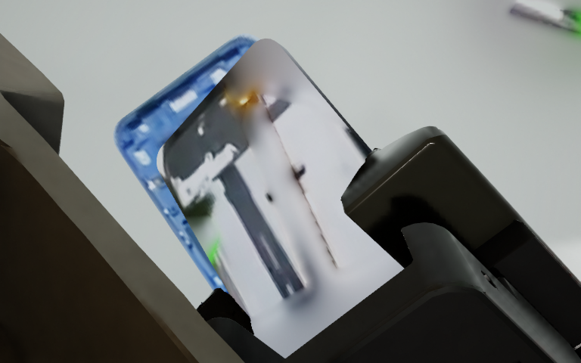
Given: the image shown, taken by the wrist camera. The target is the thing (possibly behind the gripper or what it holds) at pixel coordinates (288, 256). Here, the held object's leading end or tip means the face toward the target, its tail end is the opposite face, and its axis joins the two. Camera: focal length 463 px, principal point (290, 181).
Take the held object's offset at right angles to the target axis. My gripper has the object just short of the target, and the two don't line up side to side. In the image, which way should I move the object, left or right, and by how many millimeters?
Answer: Left, 15.3 mm
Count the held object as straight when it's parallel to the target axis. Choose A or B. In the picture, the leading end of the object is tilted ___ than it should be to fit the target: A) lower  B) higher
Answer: A
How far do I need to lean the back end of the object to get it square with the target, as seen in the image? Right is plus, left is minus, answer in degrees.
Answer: 14°
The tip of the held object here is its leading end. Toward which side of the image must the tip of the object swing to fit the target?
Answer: Left
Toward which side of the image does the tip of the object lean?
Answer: Right
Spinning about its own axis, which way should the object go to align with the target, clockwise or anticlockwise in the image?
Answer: It should go clockwise.
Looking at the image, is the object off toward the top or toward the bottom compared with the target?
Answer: It's off toward the top of the image.
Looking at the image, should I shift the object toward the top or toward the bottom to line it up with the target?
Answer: Shift it toward the bottom of the image.
